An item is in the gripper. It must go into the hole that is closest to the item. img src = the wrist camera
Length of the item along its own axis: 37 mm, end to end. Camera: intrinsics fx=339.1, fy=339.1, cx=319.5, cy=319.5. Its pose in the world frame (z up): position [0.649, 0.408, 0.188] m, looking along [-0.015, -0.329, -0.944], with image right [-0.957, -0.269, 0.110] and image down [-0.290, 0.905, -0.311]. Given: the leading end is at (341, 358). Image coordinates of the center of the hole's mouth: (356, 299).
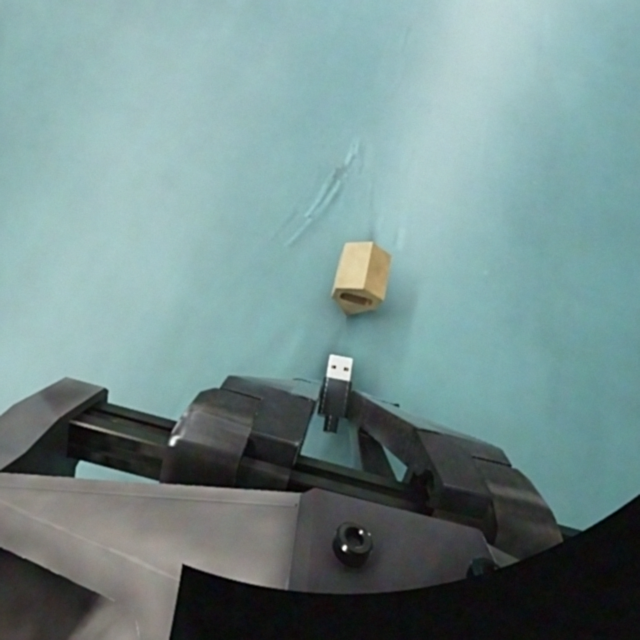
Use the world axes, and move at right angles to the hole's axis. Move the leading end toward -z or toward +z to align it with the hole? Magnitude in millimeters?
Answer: +z, 5.7 mm
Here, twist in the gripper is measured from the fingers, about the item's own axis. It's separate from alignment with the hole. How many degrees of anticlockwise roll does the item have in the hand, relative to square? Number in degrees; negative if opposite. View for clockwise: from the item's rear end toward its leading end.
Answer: 4.2
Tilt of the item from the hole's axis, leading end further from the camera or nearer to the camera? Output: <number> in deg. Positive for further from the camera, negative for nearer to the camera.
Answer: 9.4
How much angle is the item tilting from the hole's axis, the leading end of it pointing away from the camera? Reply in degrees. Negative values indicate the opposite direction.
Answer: 9.4
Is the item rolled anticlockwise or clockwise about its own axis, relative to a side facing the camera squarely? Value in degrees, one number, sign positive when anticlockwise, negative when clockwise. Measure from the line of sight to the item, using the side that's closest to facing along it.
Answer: -3.5
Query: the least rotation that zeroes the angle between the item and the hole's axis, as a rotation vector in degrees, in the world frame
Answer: [-10, 0, -2]
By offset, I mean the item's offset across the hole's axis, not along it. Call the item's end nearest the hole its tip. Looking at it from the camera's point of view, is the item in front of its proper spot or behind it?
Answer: behind
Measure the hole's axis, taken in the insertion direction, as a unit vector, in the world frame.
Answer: [0.05, -1.00, 0.00]
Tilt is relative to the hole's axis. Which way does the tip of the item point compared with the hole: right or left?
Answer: Left
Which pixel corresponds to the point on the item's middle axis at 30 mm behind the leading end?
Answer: (331, 417)
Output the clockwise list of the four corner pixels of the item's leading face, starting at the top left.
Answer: (329, 354), (353, 359), (352, 362), (329, 358)
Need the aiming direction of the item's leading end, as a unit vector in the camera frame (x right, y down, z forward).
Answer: [0.17, -0.86, 0.48]
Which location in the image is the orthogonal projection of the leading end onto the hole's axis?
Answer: (344, 356)
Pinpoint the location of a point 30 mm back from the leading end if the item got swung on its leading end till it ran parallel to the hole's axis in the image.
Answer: (328, 418)
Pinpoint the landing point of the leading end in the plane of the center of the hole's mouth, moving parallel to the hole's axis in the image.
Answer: (352, 303)
